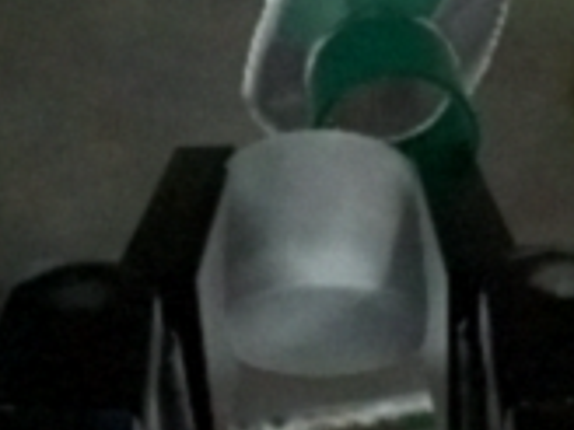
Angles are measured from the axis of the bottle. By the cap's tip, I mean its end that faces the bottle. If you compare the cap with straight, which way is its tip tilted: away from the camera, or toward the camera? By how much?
Toward the camera, 23 degrees
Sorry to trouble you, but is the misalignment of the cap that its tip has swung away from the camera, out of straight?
No
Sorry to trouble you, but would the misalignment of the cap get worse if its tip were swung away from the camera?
No
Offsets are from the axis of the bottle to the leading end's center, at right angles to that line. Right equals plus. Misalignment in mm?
-9.5 mm
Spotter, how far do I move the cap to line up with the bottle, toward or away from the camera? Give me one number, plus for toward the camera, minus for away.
+1.1 mm
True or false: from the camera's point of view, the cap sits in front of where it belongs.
False
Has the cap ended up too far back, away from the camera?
Yes
